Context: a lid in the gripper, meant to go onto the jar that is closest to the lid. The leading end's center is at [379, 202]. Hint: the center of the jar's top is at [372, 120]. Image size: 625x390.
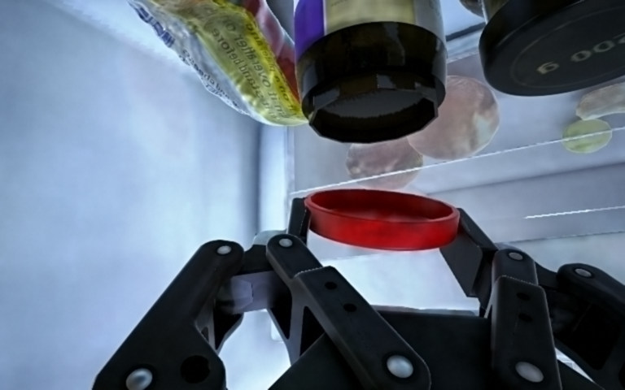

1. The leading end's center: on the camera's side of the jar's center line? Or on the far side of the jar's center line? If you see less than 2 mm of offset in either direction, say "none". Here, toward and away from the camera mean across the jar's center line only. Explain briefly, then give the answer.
Leading end at [379, 202], jar at [372, 120]
Gap along the axis ≈ 37.8 mm
Pushed straight on, it lands at [373, 120]
Its miss has a component of 0.3 px towards the camera
Scale that way ≈ 0.93 px/mm
Offset = 0.3 / 0.93 = 0.3 mm
So: none
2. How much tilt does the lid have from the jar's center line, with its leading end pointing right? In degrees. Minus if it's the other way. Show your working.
Leading end at [379, 202]
10 mm back along its center line: [377, 224]
If it were straight, that would be at [381, 225]
The difference has a component of 3.8 px left
At about 2.39 px/mm, that's 3.8 / 2.39 = 1.6 mm
Its tail end leans asin(1.6 / 10) = 9° that way, so its leading end points right
So: 9
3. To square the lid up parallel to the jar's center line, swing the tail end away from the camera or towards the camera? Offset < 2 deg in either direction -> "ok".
Towards
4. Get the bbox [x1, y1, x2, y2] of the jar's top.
[309, 88, 438, 143]
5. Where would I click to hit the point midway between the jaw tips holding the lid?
[372, 218]
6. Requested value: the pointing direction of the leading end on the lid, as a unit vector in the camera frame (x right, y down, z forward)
[0.05, -0.98, -0.19]
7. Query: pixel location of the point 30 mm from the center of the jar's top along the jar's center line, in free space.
[377, 184]
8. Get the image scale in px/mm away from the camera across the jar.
0.9
